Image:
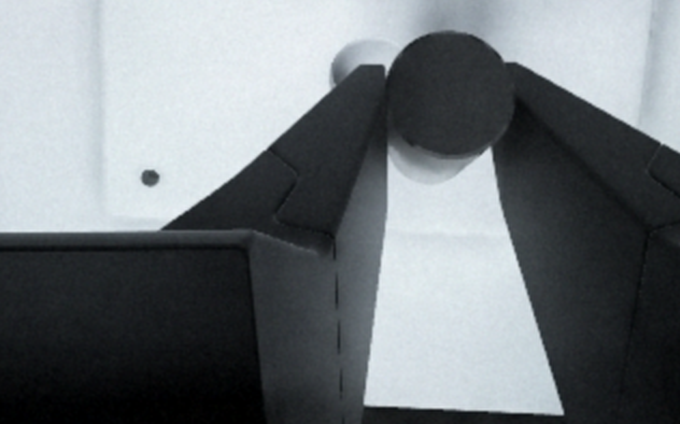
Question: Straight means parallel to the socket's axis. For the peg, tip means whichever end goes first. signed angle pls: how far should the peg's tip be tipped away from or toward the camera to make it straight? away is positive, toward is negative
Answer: -26.5°
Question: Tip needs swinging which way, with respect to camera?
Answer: Toward the camera.
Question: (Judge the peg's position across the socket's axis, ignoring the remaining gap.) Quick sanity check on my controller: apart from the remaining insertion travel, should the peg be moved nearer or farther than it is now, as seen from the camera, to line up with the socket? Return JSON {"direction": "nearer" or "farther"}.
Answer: {"direction": "nearer"}
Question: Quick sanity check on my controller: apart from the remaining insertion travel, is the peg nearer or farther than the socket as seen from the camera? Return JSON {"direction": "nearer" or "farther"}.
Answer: {"direction": "farther"}
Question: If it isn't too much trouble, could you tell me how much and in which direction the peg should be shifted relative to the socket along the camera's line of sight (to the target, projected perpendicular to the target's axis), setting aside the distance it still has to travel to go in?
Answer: 11 mm toward the camera
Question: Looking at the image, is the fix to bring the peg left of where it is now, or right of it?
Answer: The fix is to bring it left.
